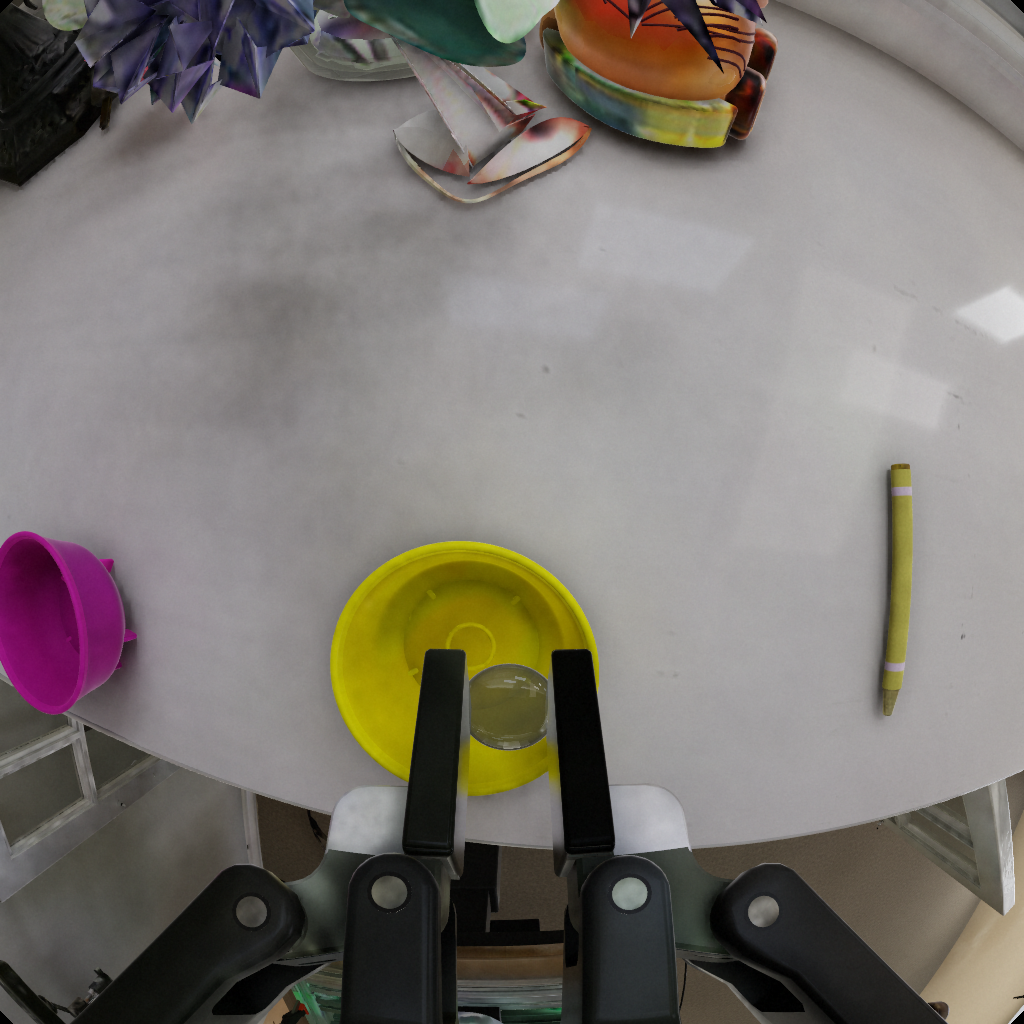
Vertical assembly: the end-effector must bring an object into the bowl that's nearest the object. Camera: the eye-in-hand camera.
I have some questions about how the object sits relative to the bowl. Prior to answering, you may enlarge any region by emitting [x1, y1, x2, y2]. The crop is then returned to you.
[290, 380, 920, 1010]
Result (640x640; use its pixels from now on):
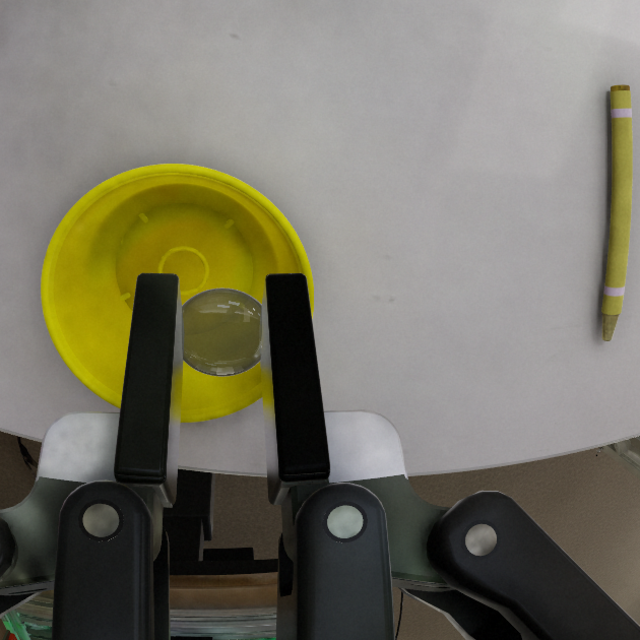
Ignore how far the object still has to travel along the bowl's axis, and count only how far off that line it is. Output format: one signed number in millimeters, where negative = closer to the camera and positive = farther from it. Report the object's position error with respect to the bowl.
1
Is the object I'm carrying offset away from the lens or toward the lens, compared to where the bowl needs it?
It's offset away from the lens.
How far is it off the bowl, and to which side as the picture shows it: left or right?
10 mm to the right
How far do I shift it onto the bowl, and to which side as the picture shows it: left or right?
10 mm to the left
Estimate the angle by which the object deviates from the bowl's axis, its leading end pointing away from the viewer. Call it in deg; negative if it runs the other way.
-10
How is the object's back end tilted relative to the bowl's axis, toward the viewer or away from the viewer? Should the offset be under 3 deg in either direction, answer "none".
Away
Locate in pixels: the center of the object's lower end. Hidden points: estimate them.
[222, 326]
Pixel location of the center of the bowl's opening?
[174, 304]
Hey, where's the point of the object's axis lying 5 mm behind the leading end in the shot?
[222, 338]
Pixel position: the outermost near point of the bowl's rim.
[189, 173]
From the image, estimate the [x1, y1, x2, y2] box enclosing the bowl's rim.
[47, 172, 305, 416]
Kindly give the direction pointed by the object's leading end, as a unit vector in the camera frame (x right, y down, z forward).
[-0.02, -0.14, 0.99]
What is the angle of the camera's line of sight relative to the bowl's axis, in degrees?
19 deg
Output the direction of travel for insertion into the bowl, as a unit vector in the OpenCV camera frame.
[-0.02, 0.03, 1.00]
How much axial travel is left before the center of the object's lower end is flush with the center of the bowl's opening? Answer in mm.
6 mm
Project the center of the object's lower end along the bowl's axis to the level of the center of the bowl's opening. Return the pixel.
[221, 316]
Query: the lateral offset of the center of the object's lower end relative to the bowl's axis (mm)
10 mm
